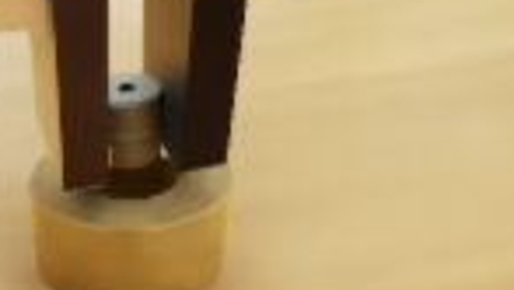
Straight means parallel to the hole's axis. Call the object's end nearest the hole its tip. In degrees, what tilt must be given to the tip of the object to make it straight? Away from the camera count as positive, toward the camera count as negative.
-6°
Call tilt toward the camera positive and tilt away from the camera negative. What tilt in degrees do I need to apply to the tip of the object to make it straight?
+6°
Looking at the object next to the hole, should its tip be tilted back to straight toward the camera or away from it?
Its tip should be tilted back toward the camera.
